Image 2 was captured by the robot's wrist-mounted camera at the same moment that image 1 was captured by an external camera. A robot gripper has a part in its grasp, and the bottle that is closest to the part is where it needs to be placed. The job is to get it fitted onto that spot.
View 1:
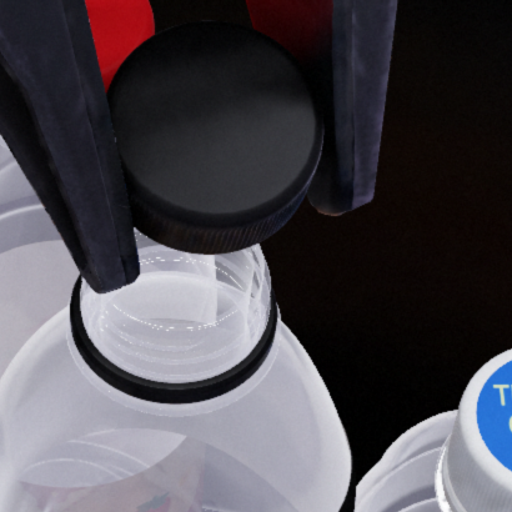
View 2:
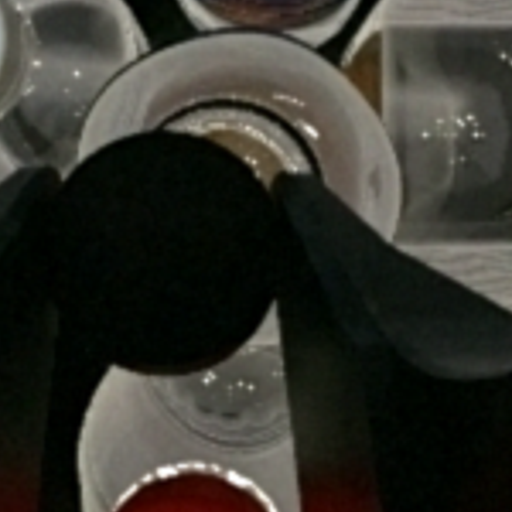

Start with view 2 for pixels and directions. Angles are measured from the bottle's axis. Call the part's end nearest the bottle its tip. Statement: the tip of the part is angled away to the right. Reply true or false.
false
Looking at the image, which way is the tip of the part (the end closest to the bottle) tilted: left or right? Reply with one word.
left
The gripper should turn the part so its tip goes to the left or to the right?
So the tip goes to the right.
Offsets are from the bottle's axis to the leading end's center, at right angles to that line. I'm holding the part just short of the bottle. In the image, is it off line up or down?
down
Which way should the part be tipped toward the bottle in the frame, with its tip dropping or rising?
rising
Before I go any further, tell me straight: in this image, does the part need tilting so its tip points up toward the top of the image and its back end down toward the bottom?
Yes
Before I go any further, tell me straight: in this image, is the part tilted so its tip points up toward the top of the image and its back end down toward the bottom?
No
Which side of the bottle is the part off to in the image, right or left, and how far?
Left, 6.4 mm
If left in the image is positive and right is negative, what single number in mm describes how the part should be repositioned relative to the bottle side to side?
-6.4 mm
